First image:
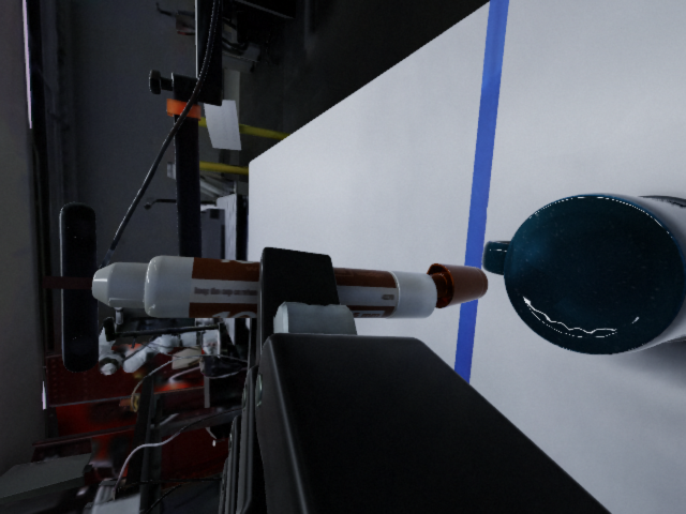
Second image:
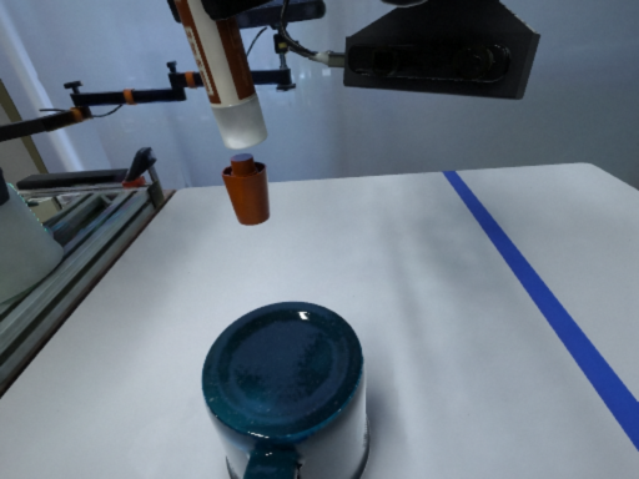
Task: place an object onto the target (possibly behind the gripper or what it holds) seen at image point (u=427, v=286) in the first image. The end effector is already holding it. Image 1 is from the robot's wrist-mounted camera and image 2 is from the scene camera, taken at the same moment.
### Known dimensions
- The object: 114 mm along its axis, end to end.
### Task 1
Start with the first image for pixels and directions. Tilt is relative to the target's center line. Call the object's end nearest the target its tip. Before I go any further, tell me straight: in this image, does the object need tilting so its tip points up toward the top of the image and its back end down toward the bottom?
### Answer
Yes

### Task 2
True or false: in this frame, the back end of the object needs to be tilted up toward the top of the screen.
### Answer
False

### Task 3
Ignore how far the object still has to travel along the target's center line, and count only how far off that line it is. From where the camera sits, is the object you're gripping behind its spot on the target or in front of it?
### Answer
In front

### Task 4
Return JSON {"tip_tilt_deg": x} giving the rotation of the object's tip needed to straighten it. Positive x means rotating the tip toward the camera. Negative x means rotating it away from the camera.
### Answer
{"tip_tilt_deg": -4}

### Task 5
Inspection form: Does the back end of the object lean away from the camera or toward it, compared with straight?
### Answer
The back end leans 4° away from the camera.

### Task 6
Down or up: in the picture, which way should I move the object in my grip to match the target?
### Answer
up

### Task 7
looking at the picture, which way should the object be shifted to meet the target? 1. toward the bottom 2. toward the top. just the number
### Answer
2

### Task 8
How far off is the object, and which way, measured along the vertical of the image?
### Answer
3.4 mm toward the bottom
